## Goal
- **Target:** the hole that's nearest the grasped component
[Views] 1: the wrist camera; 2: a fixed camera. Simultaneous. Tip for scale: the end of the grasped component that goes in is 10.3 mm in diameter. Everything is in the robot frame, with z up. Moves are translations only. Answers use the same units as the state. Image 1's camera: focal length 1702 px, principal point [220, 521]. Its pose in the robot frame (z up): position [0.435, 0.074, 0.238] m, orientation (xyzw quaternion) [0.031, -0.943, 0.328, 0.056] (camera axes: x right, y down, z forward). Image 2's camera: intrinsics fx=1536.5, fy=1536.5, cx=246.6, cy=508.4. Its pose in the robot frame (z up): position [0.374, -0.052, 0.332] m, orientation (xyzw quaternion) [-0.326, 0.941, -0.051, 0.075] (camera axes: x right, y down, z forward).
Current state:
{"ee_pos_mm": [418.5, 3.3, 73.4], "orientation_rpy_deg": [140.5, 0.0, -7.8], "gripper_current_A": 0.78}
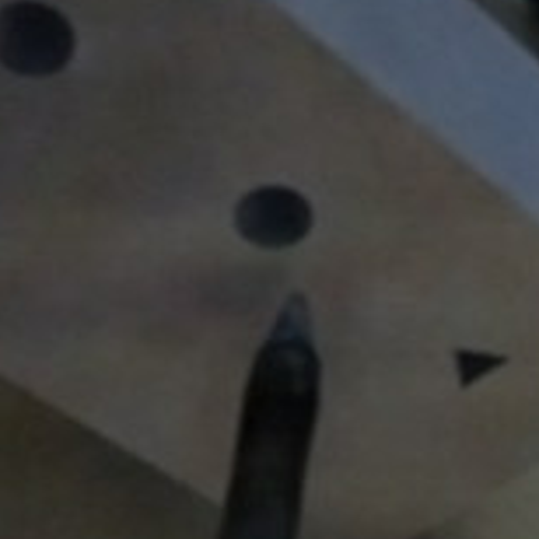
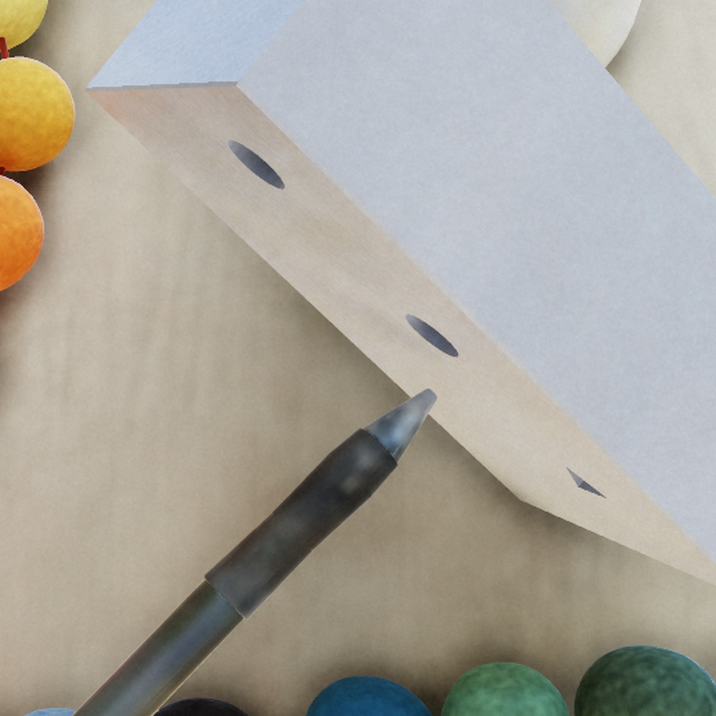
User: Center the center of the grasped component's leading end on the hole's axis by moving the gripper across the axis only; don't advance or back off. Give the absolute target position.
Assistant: [423.4, 3.3, 82.2]
